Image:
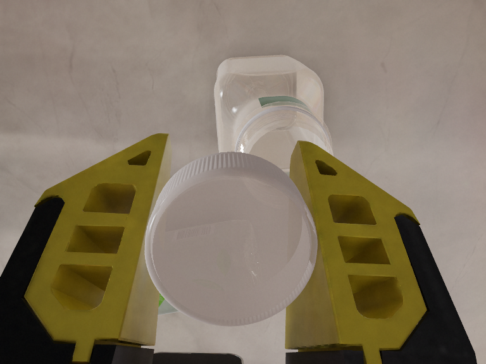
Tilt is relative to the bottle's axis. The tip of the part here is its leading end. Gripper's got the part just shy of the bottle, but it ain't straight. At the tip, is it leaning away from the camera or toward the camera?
Away
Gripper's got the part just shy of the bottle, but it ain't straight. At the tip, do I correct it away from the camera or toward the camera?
Toward
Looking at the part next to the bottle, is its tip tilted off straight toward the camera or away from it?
Its tip is tilted off away from the camera.
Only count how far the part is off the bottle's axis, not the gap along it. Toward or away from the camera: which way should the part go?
Away from the camera
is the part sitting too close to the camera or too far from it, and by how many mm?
too close to the camera, 7.7 mm
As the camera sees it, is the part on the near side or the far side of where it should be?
the near side
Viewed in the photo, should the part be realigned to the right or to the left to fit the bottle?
Right
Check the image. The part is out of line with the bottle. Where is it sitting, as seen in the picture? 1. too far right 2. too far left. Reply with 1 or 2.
2
